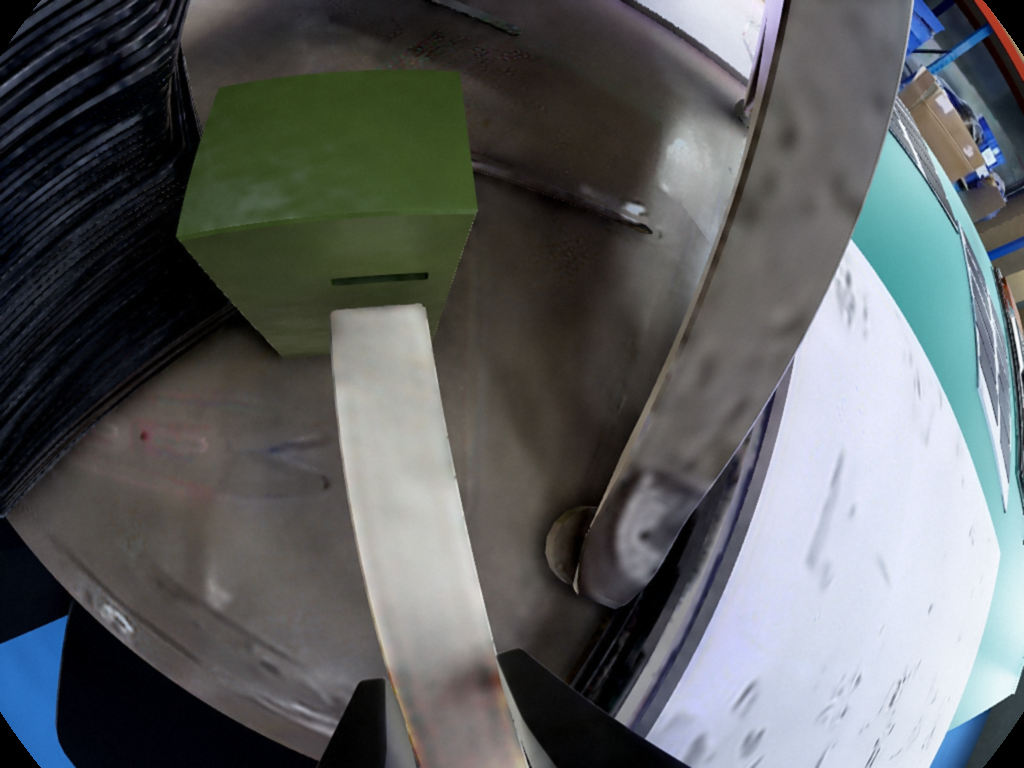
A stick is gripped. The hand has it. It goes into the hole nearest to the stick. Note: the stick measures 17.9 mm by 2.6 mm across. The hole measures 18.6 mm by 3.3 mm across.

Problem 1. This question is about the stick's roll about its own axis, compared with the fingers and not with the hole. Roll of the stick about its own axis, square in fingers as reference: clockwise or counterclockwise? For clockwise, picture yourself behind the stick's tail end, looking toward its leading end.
clockwise
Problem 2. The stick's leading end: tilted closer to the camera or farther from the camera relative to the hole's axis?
farther
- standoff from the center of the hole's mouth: 6.0 mm
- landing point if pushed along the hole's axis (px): [375, 278]
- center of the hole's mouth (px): [379, 278]
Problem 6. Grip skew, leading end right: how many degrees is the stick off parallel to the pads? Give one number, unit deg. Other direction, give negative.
1
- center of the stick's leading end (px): [376, 308]
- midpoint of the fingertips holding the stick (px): [443, 685]
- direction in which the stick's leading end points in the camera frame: [-0.22, -0.94, 0.27]
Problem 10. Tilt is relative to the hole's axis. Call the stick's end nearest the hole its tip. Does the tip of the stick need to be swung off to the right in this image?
Yes.
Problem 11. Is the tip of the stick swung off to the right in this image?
No.
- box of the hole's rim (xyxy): [330, 272, 429, 286]
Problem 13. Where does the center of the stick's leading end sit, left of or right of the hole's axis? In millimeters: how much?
left, 0.8 mm
